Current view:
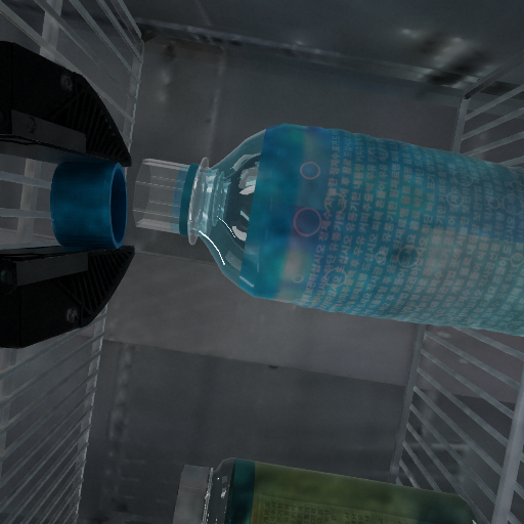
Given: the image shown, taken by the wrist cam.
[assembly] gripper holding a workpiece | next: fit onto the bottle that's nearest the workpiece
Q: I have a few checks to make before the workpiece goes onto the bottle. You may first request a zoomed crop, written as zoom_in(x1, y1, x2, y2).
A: zoom_in(10, 100, 180, 270)
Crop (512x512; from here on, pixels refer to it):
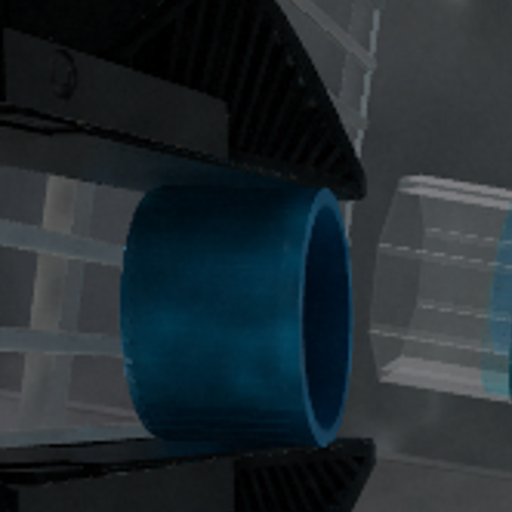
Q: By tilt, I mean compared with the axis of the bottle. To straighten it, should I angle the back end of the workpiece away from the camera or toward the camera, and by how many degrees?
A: Away from the camera, 5 degrees
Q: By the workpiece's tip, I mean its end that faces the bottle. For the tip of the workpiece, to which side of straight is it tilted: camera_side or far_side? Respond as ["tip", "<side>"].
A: ["tip", "far_side"]
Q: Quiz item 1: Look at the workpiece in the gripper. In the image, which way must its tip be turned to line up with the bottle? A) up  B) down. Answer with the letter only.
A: B
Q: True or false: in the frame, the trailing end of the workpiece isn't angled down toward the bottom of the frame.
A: False
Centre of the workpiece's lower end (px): [329, 319]
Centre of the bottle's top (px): [399, 277]
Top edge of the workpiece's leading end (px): [328, 187]
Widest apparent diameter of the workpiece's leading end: 260 px
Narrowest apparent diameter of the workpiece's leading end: 52 px
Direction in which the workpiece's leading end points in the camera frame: [1.00, 0.02, 0.10]
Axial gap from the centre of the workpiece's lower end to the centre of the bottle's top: 0.8 cm
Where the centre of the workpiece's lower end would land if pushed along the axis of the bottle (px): [392, 330]
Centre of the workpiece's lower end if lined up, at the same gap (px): [335, 266]
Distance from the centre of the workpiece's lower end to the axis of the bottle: 0.7 cm
